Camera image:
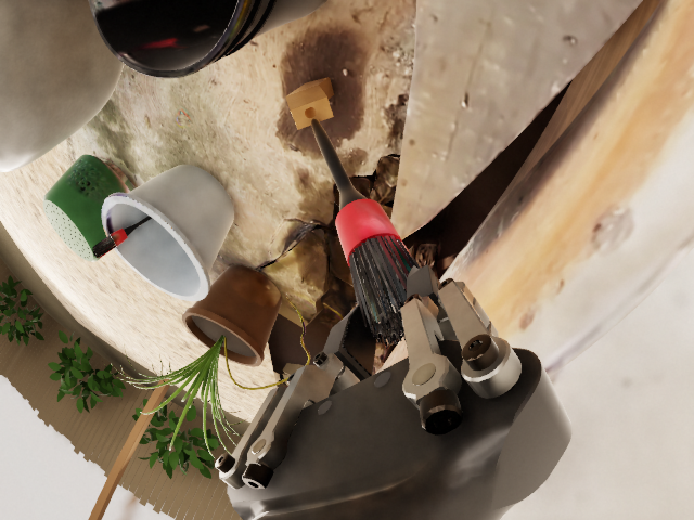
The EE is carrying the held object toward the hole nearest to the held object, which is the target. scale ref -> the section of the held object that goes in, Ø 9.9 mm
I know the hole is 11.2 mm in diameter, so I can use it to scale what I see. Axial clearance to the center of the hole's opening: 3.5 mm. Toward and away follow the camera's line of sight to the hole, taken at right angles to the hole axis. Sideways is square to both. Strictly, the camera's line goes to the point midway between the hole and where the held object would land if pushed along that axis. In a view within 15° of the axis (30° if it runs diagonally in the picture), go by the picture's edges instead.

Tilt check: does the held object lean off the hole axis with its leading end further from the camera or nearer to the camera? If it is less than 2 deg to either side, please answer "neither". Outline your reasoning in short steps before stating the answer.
If it were straight, the held object would be seen about 23° from end-on
It's seen about 27° from end-on
Its rear end leans 27 - 23 = 4° further from the camera, so its leading end points nearer to the camera
Answer: Nearer
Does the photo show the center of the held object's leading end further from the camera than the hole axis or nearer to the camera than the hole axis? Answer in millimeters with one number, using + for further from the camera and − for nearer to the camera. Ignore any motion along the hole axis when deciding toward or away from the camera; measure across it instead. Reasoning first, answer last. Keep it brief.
Leading end at (313, 120), hole at (310, 112)
Gap along the axis ≈ 3.5 mm
Pushed straight in, it lands at (313, 119)
Its miss has a component of 6.9 px further from the camera
Scale that way ≈ 0.95 px/mm
Offset = 6.9 / 0.95 = 7.3 mm
Answer: 7.3
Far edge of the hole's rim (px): (312, 117)
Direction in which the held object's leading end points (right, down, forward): [-0.27, -0.74, 0.62]
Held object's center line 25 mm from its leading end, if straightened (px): (318, 130)
